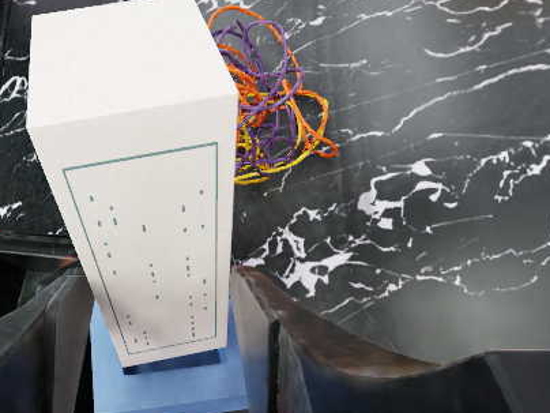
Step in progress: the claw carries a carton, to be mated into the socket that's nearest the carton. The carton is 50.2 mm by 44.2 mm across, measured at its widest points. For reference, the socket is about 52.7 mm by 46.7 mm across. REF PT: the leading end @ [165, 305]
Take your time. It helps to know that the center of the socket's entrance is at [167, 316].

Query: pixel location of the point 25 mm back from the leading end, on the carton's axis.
[159, 275]
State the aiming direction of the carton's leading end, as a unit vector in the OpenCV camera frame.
[0.07, 0.63, 0.78]
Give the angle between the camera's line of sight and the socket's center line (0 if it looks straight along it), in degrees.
30
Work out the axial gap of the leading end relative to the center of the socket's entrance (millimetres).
12
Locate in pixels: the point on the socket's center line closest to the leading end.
[169, 303]
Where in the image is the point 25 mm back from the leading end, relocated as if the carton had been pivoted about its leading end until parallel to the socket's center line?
[168, 273]
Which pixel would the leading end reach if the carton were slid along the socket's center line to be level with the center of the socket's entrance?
[163, 319]
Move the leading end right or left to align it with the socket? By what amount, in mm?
2 mm right
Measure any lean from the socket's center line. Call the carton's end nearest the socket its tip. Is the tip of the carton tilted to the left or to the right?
The tip is tilted to the right.
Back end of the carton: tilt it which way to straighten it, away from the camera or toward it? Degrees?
Away from the camera, 2°
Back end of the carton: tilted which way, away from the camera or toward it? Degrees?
Toward the camera, 2°
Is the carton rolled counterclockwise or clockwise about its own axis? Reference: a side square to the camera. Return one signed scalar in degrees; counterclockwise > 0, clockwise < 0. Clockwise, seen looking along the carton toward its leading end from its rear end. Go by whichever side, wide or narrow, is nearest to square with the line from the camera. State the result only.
+1
